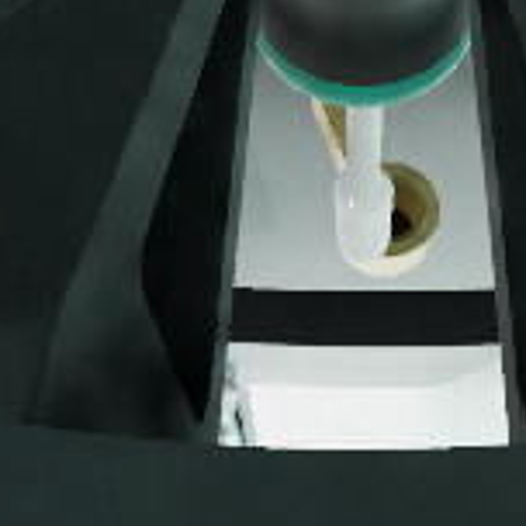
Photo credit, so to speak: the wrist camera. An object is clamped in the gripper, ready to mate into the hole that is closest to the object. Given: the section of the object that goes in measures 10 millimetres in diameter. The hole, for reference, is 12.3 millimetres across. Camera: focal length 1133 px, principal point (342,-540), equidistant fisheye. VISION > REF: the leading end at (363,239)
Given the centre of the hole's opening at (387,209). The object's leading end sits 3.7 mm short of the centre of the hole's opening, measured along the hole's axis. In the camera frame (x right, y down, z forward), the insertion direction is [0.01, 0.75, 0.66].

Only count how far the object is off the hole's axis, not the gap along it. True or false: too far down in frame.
True
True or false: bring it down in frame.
False
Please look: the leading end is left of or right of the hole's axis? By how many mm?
5 mm left
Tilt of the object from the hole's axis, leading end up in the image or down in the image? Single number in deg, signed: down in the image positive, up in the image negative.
7
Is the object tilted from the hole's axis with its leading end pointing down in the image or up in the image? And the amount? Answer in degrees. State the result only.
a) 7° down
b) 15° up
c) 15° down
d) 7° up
a
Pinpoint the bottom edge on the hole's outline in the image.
(388,238)
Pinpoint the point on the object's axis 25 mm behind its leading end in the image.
(363,202)
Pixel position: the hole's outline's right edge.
(419,208)
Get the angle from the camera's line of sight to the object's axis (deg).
16
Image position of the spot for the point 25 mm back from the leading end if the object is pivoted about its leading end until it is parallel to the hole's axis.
(363,218)
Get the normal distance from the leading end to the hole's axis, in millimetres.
9
